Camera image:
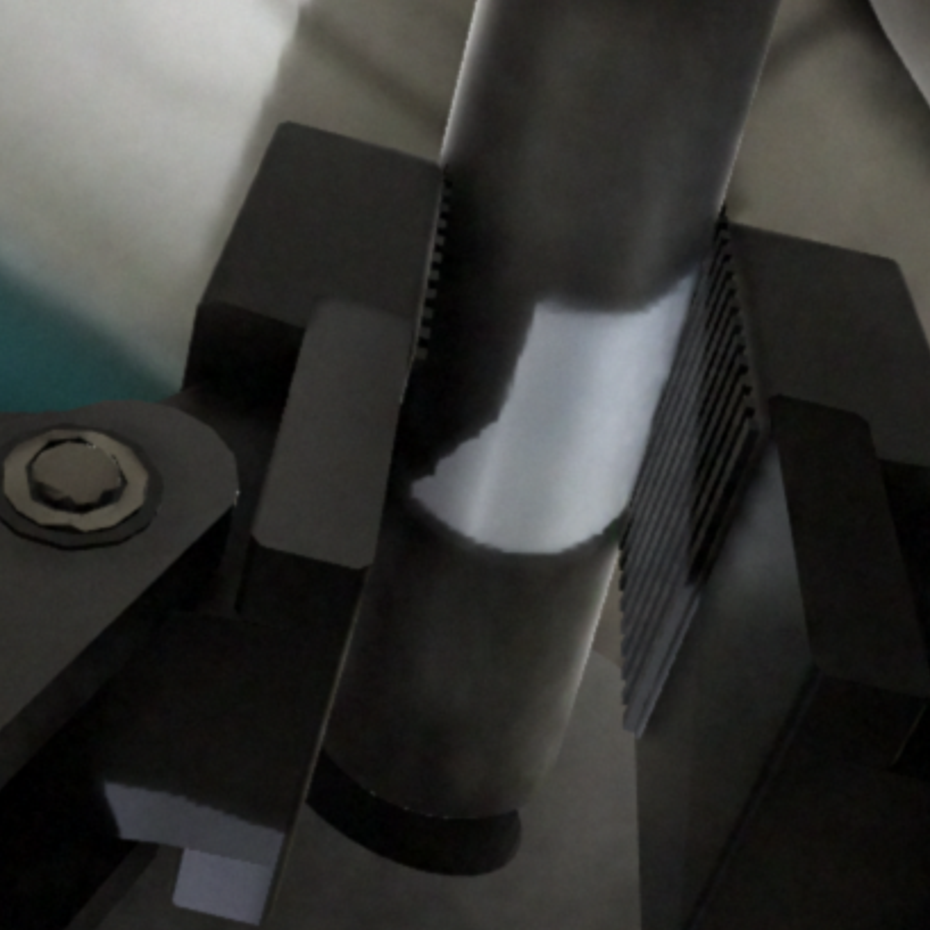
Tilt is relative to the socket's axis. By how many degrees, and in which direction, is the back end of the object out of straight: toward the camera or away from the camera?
9°, toward the camera
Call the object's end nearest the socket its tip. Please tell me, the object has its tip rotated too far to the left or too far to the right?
Too far to the right.
